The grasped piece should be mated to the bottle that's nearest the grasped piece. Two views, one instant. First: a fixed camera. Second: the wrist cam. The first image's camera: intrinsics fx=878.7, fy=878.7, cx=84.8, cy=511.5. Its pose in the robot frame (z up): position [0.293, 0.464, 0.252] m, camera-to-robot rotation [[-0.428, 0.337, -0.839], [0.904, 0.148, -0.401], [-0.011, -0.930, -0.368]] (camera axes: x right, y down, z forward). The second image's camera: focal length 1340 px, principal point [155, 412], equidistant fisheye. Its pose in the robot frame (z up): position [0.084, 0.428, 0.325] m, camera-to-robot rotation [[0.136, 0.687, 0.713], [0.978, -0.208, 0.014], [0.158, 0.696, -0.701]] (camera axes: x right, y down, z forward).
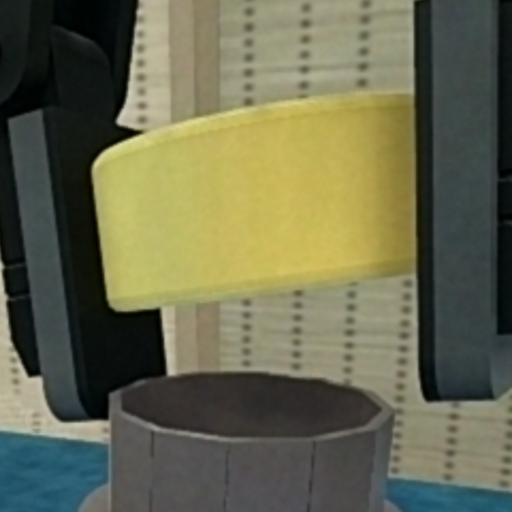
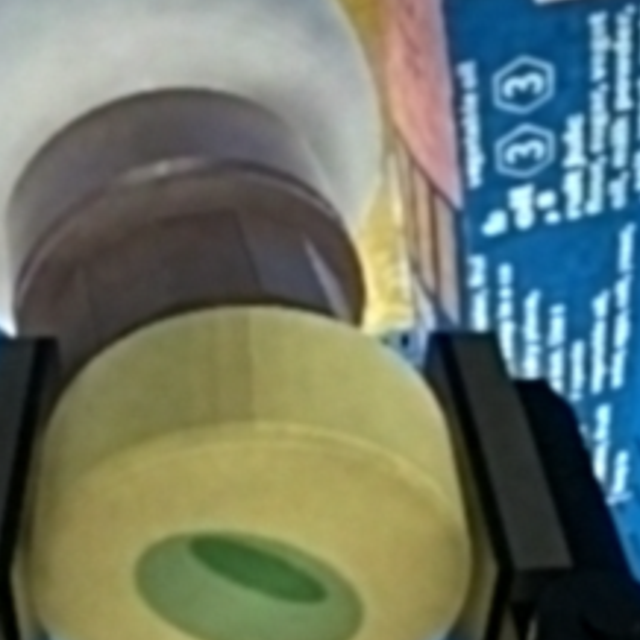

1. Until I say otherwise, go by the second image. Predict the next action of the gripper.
Swing the grasped piece's rear end 9 degrees to the right and 5 degrees away from the viewer, pivoting on its leading end. Move the grasped piece 1.4 mm to the left and 5.6 mm away from the viewer. Then guide it straight on.
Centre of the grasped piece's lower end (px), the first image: [272, 291]
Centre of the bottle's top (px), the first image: [247, 401]
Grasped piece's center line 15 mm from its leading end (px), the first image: [261, 161]
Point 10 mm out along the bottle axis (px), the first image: [251, 318]
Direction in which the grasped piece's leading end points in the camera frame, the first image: [0.13, 0.96, 0.23]
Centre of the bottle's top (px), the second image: [219, 413]
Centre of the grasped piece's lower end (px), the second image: [246, 460]
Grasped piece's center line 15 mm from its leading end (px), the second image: [250, 573]
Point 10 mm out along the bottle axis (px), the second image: [237, 480]
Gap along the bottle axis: 12.6 mm
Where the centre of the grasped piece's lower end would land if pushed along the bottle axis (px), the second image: [221, 375]
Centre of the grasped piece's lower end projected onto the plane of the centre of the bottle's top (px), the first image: [265, 391]
